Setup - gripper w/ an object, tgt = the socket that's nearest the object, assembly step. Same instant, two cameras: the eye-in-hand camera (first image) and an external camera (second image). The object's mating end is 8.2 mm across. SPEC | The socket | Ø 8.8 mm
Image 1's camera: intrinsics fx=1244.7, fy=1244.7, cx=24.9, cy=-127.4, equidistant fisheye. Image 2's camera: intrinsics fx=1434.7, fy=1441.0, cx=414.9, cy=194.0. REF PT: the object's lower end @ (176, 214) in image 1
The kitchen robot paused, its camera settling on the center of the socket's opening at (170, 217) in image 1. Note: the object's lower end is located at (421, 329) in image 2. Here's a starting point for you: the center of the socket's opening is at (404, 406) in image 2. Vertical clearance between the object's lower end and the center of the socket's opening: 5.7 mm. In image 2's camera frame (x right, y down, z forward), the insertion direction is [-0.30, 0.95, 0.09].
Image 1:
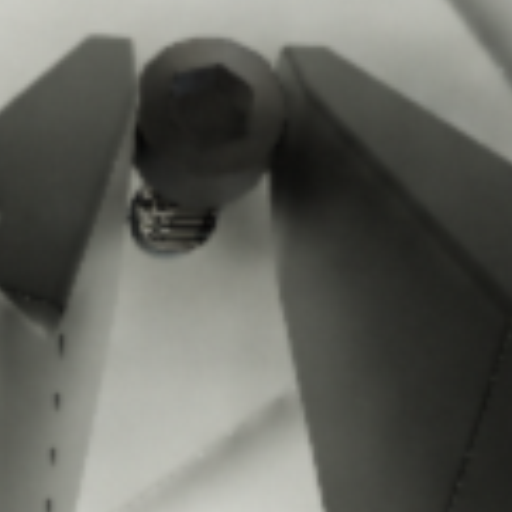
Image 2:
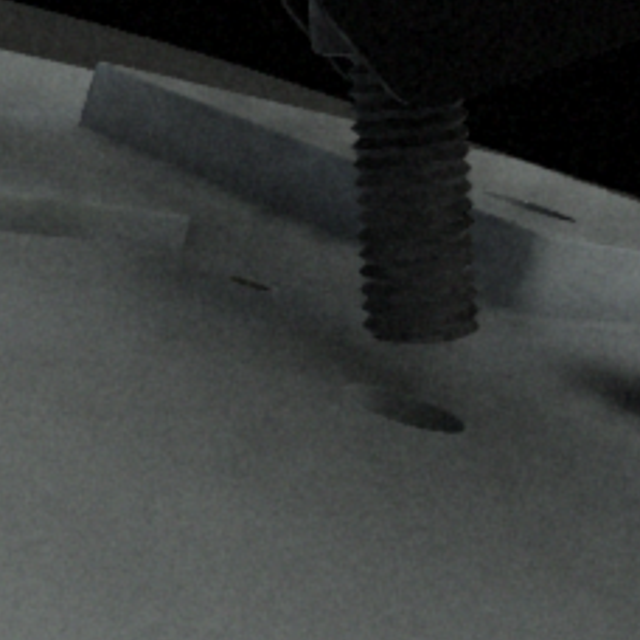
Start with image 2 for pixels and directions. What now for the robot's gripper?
Swing the object's rear end 20.1 degrees right and 5.7 degrees to the far side, pivoting on its leading end. Shift the object 0.5 mm right. Then push it straight in.
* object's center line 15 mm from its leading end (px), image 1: (193, 161)
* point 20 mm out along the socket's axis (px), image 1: (186, 224)
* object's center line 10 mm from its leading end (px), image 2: (413, 191)
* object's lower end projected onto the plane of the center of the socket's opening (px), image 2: (397, 404)
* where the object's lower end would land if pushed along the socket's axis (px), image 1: (172, 212)
